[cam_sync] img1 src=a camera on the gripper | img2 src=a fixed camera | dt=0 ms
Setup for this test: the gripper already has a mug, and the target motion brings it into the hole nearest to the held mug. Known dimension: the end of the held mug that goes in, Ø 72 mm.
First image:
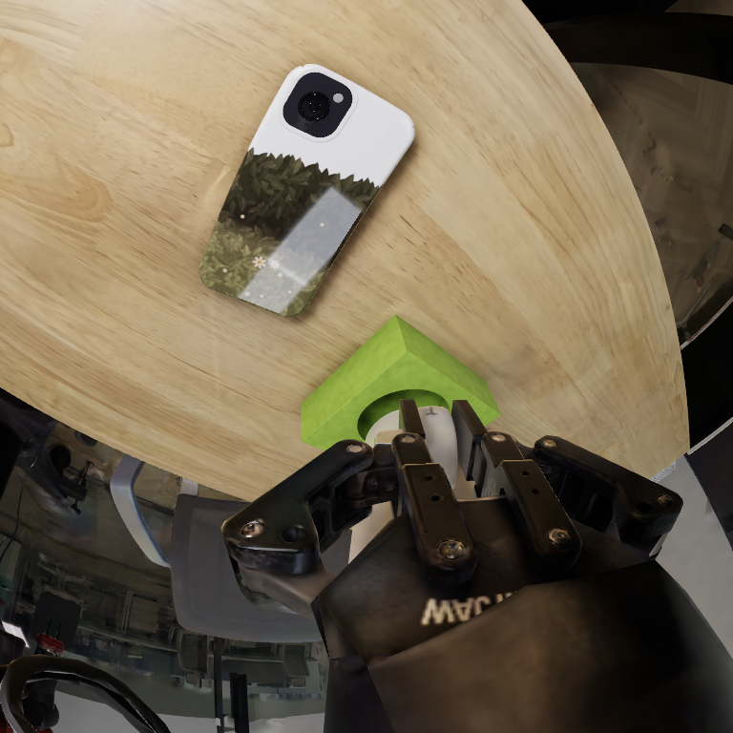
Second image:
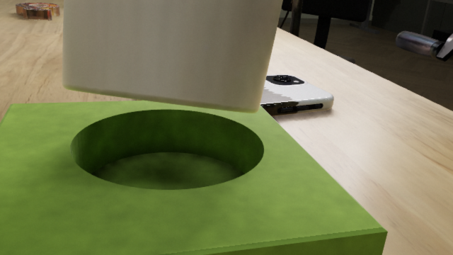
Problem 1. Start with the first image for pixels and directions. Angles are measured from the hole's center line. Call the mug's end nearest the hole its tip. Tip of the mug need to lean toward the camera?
Yes

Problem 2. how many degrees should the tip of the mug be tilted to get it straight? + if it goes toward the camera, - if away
+19°

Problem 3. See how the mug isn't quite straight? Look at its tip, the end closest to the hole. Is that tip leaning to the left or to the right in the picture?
Right

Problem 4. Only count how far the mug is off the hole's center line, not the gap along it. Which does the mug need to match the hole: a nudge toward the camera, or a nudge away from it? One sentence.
It needs a nudge toward the camera.

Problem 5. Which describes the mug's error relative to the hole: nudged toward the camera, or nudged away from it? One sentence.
It's nudged away from the camera.
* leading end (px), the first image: [410, 445]
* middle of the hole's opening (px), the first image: [404, 421]
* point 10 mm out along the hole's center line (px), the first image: [406, 432]
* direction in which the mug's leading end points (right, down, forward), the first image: [0.01, -0.42, 0.91]
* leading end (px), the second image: [163, 101]
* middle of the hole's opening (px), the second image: [170, 141]
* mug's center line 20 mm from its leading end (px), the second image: [170, 45]
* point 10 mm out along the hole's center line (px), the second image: [170, 117]
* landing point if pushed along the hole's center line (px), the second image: [163, 147]
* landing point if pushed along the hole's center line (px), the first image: [405, 426]
